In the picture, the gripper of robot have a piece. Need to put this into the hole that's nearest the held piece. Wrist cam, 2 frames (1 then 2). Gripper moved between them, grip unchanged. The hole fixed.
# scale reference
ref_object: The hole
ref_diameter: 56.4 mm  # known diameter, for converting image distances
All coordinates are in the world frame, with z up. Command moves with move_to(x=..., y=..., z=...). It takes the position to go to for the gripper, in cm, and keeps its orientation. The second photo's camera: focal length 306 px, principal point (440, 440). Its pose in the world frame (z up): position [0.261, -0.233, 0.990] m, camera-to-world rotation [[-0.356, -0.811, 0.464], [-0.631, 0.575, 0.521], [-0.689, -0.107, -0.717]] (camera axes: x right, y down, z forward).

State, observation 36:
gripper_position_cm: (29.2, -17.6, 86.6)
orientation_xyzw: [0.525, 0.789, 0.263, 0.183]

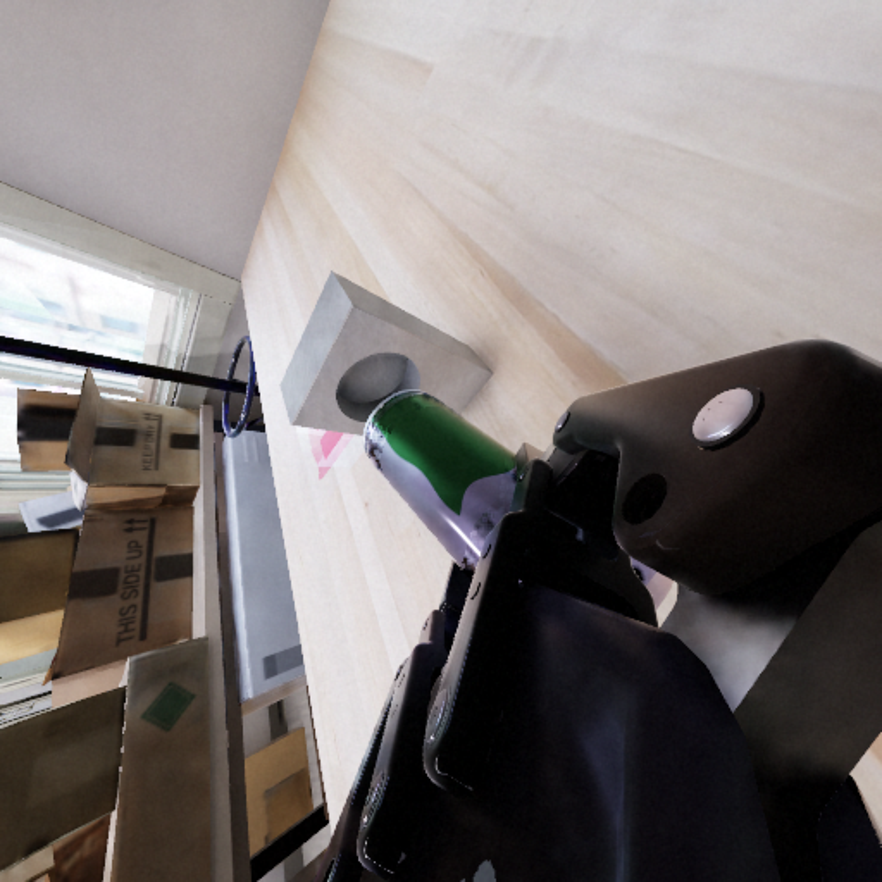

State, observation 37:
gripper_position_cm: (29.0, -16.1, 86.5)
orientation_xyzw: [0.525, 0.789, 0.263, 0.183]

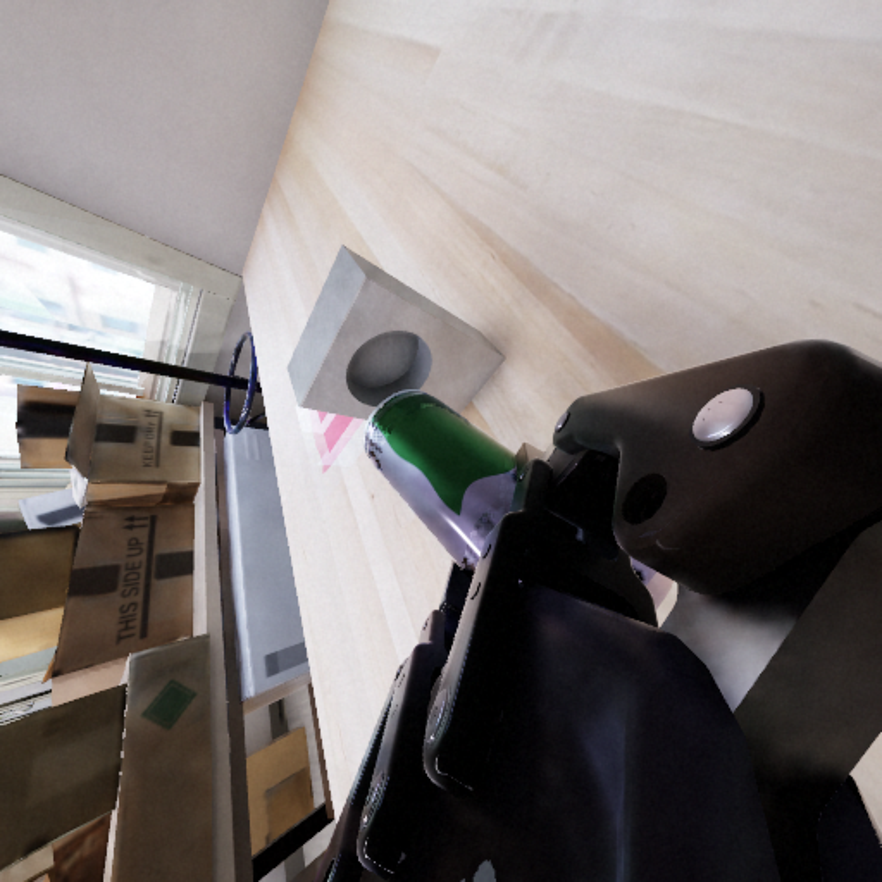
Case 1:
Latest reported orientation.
[0.525, 0.789, 0.263, 0.183]
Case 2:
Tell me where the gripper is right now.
(29.0, -16.1, 86.5)
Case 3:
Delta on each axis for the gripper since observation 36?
(-0.2, 1.5, -0.1)
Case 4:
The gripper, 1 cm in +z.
move_to(x=29.0, y=-16.1, z=87.5)
